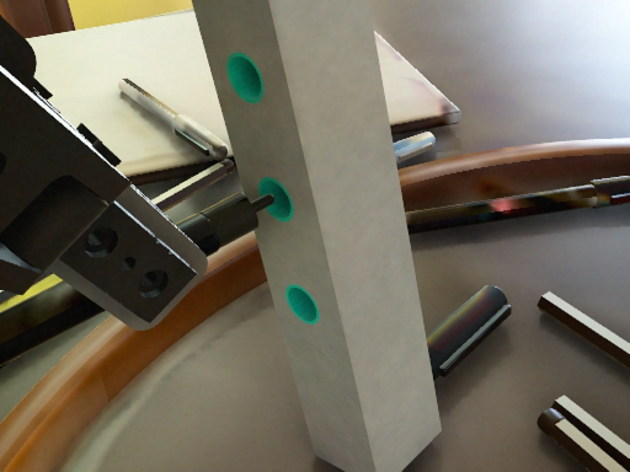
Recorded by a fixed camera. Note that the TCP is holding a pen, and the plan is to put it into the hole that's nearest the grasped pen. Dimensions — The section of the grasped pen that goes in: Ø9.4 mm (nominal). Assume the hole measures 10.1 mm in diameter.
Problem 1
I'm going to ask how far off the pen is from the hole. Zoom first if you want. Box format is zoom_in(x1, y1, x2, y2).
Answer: zoom_in(150, 140, 320, 310)
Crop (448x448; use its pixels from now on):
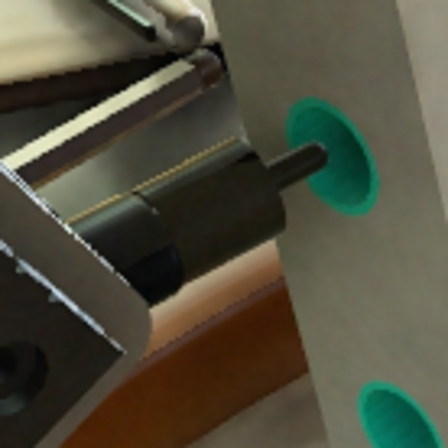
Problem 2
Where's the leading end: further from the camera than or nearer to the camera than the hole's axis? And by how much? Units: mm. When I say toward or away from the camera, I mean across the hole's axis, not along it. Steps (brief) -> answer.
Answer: Leading end at [326, 150], hole at [331, 157]
Gap along the axis ≈ 1.9 mm
Pushed straight in, it lands at [341, 141]
Its miss has a component of 16.8 px nearer to the camera
Scale that way ≈ 6.1 px/mm
Offset = 16.8 / 6.1 = 2.8 mm
Answer: nearer, 2.8 mm
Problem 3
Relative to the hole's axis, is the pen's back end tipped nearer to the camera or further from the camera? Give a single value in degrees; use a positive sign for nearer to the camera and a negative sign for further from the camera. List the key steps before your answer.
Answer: Leading end at [326, 150]
10 mm back along its center line: [231, 199]
If it were straight, that would be at [244, 200]
The difference has a component of 12.8 px further from the camera
At about 5.85 px/mm, that's 12.8 / 5.85 = 2.2 mm
Its back end leans asin(2.2 / 10) = 13° that way, so its leading end points nearer to the camera
Answer: -13
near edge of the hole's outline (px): [358, 140]
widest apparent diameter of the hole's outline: 111 px
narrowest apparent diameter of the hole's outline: 61 px
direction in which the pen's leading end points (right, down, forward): [0.81, -0.45, 0.37]
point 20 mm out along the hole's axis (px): [167, 259]
